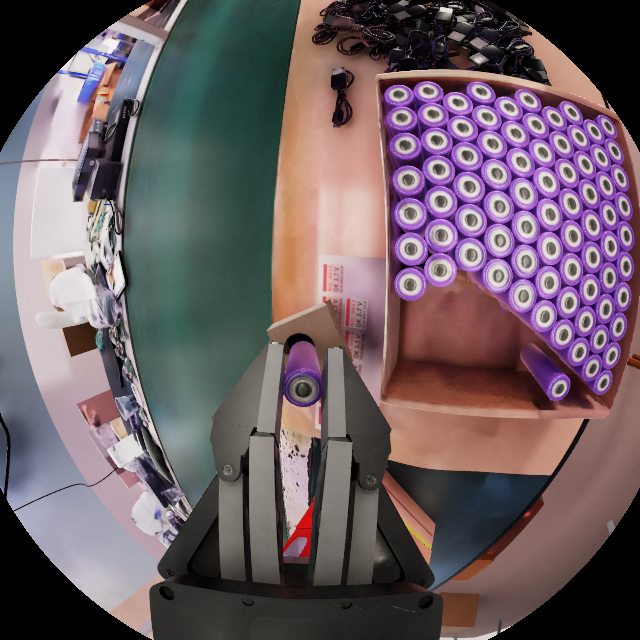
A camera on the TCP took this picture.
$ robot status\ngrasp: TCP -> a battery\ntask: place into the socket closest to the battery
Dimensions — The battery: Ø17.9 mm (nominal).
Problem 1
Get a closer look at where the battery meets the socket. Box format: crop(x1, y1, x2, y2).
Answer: crop(250, 300, 350, 400)
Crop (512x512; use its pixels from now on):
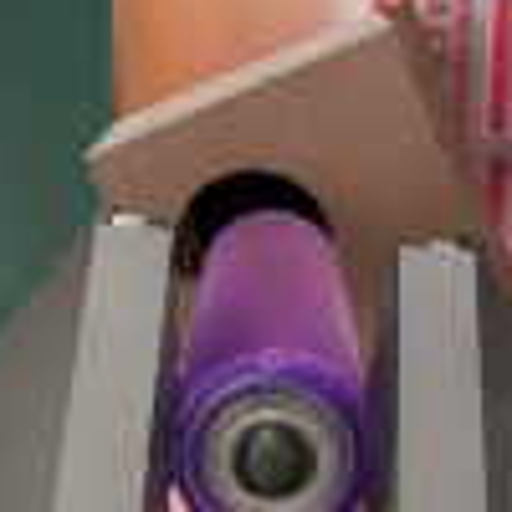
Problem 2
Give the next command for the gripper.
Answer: Move the battery 2.6 mm left and 2.2 mm up in the image. Then slide it straight in.
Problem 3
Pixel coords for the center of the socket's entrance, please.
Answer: (253, 247)
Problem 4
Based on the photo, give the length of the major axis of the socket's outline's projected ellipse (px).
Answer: 159 px
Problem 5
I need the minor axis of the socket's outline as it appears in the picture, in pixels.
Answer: 153 px
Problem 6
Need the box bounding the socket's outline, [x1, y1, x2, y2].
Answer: [173, 169, 332, 323]
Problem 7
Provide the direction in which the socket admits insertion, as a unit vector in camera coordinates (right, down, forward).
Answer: [-0.06, -0.12, 0.99]
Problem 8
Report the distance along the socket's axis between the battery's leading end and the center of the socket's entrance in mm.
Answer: Hard to tell from nearly end-on: roughly 0 to 14 mm. A look from the side would settle it.
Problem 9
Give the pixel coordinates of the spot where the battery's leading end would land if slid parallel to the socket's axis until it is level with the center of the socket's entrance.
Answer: (272, 263)
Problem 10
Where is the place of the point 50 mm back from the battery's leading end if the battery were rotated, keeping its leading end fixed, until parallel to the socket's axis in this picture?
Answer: (269, 407)
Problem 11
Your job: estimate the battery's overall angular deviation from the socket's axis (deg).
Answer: 1 degree
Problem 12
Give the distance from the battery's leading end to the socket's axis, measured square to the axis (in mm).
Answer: 3.4 mm
